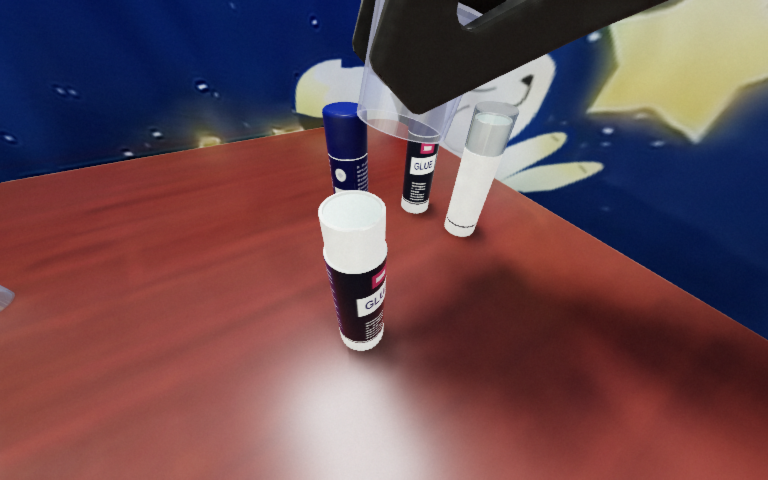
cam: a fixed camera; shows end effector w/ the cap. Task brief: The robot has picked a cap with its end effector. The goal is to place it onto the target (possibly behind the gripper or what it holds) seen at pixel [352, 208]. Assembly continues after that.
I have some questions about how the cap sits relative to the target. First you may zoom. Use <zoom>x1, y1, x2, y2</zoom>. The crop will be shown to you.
<zoom>310, 20, 540, 250</zoom>
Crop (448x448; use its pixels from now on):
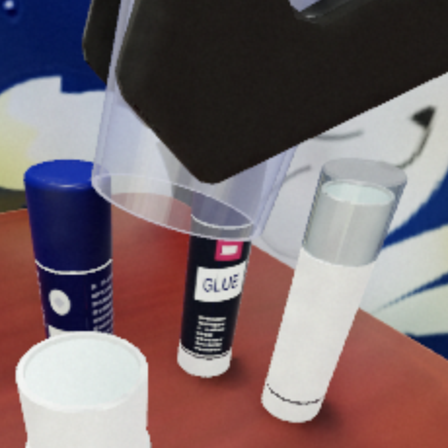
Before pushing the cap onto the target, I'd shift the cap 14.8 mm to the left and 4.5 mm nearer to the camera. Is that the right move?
No. Swing the cap's top 13° to the left and 5° nearer to the camera, pivoting on its lower end. Then make that move, and push it straight on.
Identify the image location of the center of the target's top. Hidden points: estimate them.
[82, 366]
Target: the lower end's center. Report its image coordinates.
[178, 204]
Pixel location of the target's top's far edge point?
[86, 330]
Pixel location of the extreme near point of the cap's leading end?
[188, 234]
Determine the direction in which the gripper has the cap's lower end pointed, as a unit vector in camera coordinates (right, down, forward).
[-0.25, 0.75, 0.62]
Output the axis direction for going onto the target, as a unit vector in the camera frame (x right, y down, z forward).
[-0.03, 0.71, 0.70]
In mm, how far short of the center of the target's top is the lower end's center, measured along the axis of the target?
25.3 mm
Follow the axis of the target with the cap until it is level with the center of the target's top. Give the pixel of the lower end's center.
[167, 351]
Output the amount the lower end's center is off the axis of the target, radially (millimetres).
15.4 mm
